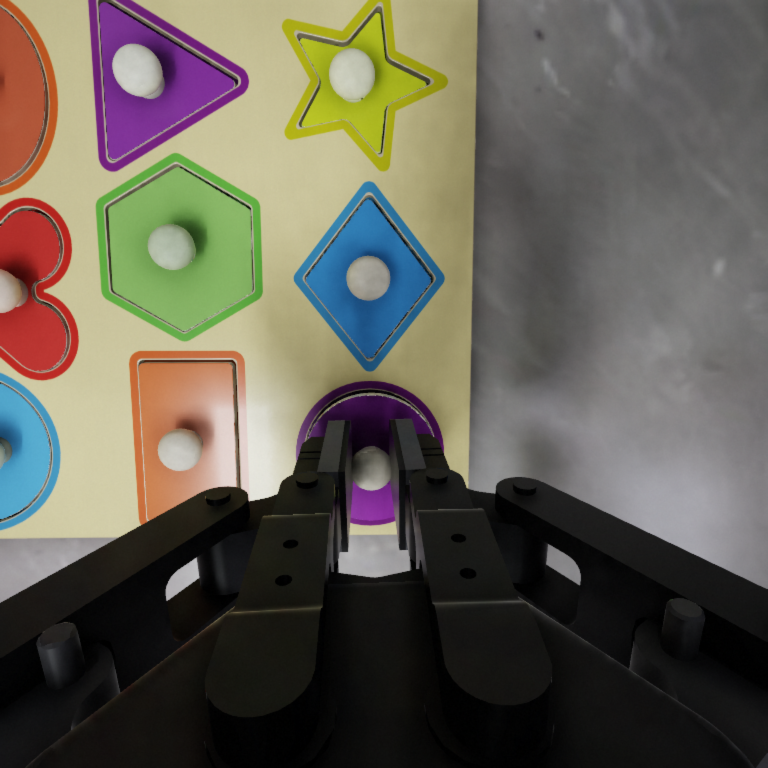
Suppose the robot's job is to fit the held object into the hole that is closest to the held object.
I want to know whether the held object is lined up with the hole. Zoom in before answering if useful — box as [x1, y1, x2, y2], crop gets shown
[280, 330, 550, 600]
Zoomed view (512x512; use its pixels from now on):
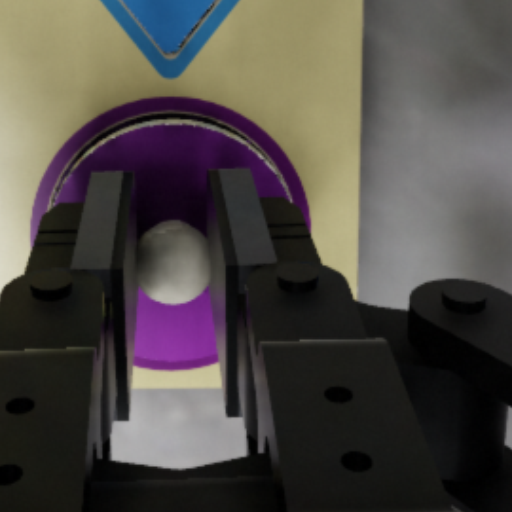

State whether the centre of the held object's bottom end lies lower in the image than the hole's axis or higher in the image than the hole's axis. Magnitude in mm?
0 mm

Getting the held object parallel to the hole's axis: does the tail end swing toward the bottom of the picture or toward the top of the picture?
up
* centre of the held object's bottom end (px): (173, 239)
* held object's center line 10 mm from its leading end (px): (173, 260)
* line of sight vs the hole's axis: 15 deg
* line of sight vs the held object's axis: 20 deg
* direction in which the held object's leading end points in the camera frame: [-0.02, -0.22, 0.98]

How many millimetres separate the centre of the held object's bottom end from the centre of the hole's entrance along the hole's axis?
Unclear when looking along the axis: probably 0 to 8 mm. A look from the side would settle it.
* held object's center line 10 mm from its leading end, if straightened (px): (172, 255)
